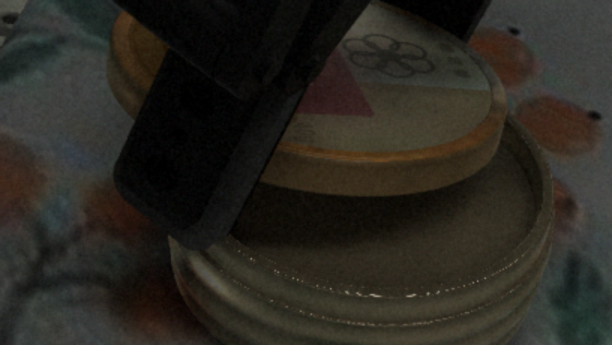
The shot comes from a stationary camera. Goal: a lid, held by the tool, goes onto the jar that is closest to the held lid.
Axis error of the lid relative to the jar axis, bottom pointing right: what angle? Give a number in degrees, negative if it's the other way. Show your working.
Bottom at (306, 95)
10 mm back along its center line: (315, 47)
If it were straight, that would be at (311, 52)
The difference has a component of 3.4 px right
At about 5.44 px/mm, that's 3.4 / 5.44 = 0.6 mm
Its top leans asin(0.6 / 10) = 3° that way, so its bottom points left
Final answer: -3

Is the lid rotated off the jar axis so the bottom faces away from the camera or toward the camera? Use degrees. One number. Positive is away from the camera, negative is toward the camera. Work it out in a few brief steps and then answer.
Bottom at (306, 95)
10 mm back along its center line: (315, 47)
If it were straight, that would be at (311, 52)
The difference has a component of 5.9 px away from the camera
At about 3.14 px/mm, that's 5.9 / 3.14 = 1.9 mm
Its top leans asin(1.9 / 10) = 11° that way, so its bottom points toward the camera
Final answer: -11

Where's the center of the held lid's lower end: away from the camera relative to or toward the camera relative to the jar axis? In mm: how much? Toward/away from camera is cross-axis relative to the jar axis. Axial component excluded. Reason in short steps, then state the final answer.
Bottom at (306, 95), jar at (368, 166)
Gap along the axis ≈ 8.4 mm
Pushed straight on, it lands at (302, 130)
Its miss has a component of 26.5 px away from the camera
Scale that way ≈ 3.26 px/mm
Offset = 26.5 / 3.26 = 8.1 mm
Final answer: away, 8.1 mm

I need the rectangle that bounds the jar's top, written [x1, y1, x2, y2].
[177, 54, 556, 296]

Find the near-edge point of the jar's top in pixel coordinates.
(354, 295)

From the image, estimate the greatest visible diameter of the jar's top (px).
383 px

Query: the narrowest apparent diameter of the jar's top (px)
239 px

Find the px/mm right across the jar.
5.3

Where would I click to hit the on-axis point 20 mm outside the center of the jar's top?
(381, 81)

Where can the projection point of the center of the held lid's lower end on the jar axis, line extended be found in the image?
(373, 131)
